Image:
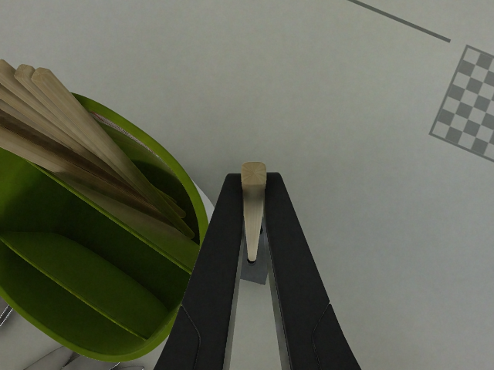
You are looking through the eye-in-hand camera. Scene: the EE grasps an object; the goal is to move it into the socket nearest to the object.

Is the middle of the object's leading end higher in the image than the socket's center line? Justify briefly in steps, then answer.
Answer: Leading end at (252, 257), socket at (251, 261)
Gap along the axis ≈ 4.6 mm
Pushed straight in, it lands at (252, 256)
Its miss has a component of 4.5 px toward the top of the picture
Scale that way ≈ 1.62 px/mm
Offset = 4.5 / 1.62 = 2.8 mm
Answer: Yes
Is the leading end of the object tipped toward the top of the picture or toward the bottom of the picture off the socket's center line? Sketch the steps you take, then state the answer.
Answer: Leading end at (252, 257)
50 mm back along its center line: (252, 248)
If it were straight, that would be at (252, 262)
The difference has a component of 14.2 px toward the top of the picture
At about 1.95 px/mm, that's 14.2 / 1.95 = 7.3 mm
Its rear end leans asin(7.3 / 50) = 8° that way, so its leading end points toward the bottom of the picture
Answer: Down
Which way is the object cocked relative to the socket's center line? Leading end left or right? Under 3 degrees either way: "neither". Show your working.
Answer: Leading end at (252, 257)
50 mm back along its center line: (252, 248)
If it were straight, that would be at (252, 262)
The difference has a component of 0.5 px left
At about 1.93 px/mm, that's 0.5 / 1.93 = 0.3 mm
Its rear end leans asin(0.3 / 50) = 0° that way
Answer: neither
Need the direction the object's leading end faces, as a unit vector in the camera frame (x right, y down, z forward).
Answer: [0.01, 0.24, 0.97]
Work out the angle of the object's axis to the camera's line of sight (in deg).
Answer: 5 degrees
